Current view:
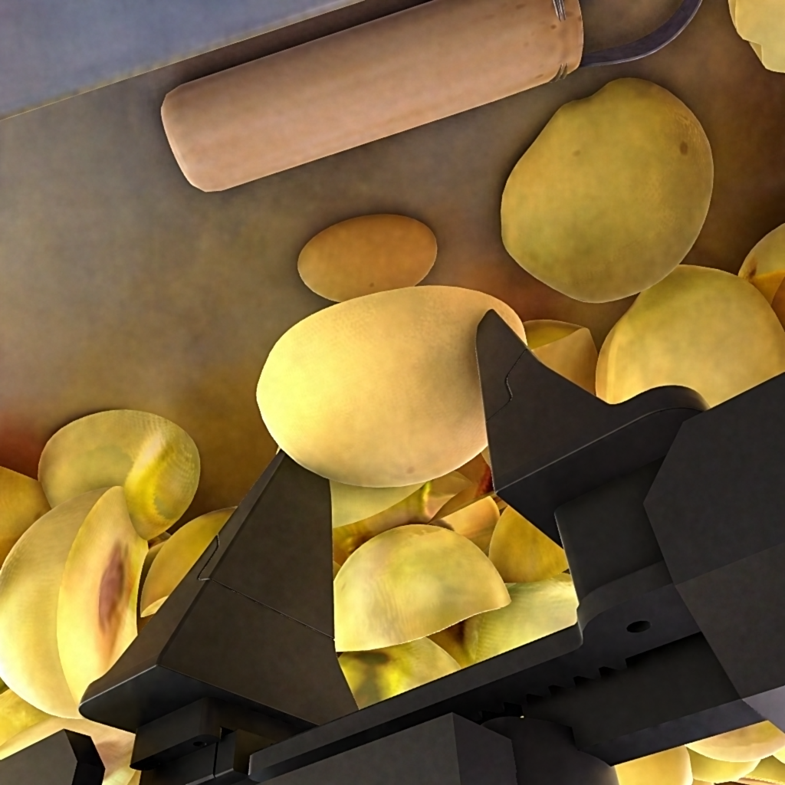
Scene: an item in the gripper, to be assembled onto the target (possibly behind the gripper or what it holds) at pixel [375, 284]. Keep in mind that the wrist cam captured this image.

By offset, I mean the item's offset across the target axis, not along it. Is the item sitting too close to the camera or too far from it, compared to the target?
Too far

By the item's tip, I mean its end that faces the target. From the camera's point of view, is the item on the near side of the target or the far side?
The far side.

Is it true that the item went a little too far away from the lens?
Yes

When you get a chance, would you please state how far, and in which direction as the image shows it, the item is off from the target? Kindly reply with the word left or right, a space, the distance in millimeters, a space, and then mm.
left 2.3 mm

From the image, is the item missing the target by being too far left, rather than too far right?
Yes

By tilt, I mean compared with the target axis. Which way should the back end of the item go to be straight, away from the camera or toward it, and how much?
Toward the camera, 5.4 degrees.

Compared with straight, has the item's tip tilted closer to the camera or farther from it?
Closer to the camera.
